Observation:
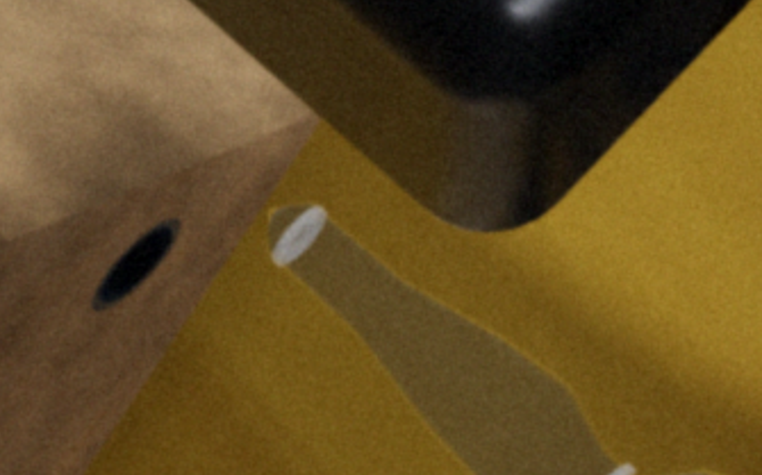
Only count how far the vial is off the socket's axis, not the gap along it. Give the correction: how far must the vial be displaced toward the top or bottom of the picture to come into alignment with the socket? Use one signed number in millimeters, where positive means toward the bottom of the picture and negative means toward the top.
+9.4 mm

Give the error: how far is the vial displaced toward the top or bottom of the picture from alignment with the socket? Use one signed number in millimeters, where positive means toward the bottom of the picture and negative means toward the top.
-9.4 mm

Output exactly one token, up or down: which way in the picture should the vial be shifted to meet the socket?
down

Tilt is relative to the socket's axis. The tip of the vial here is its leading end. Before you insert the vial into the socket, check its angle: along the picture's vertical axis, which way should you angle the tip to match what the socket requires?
Up
